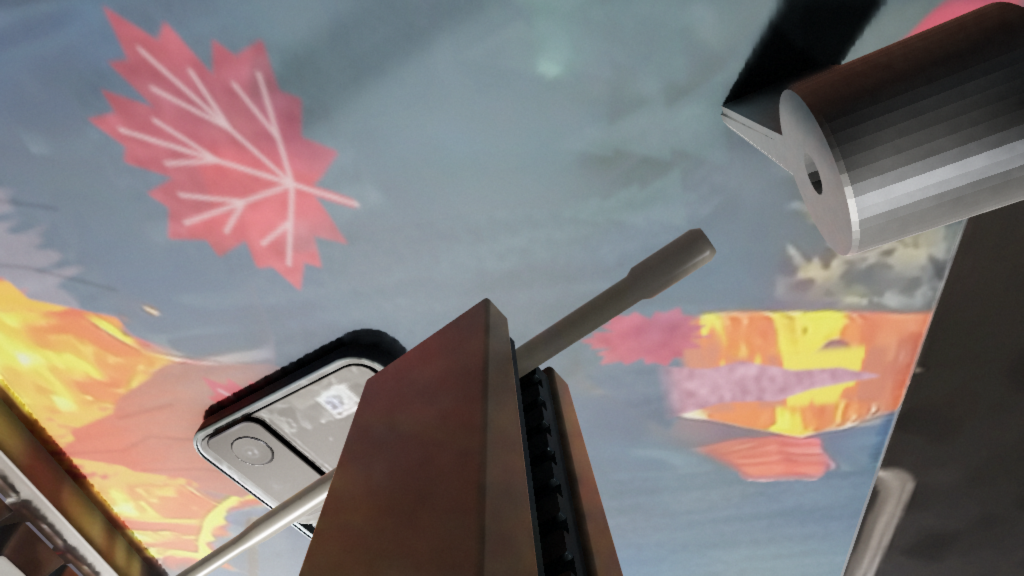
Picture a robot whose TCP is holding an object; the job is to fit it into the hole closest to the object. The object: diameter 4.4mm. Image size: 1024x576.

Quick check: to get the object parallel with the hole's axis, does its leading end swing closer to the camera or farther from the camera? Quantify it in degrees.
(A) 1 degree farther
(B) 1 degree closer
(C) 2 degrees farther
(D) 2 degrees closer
D

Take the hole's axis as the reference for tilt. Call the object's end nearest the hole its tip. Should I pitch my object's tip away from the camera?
No.

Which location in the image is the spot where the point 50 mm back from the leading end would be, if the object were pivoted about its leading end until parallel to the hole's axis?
(351, 366)

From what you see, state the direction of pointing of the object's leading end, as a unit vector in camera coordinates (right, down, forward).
[0.80, -0.55, -0.24]

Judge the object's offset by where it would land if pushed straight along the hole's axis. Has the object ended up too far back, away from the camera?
No

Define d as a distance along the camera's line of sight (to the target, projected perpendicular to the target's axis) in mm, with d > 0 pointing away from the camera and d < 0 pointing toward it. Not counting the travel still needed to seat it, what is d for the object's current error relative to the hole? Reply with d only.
-2

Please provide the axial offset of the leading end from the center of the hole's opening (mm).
13 mm

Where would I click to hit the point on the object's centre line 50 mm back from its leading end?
(384, 449)

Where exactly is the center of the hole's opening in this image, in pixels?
(812, 173)

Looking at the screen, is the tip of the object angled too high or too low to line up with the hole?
Too high

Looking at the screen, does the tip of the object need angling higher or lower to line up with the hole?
Lower

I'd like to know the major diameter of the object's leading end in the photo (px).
38 px

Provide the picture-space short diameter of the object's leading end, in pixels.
3 px

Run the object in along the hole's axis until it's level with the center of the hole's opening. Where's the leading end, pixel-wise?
(826, 197)

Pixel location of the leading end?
(708, 239)

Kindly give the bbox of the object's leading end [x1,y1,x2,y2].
[697, 224, 719, 255]

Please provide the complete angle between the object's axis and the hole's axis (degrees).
14 degrees
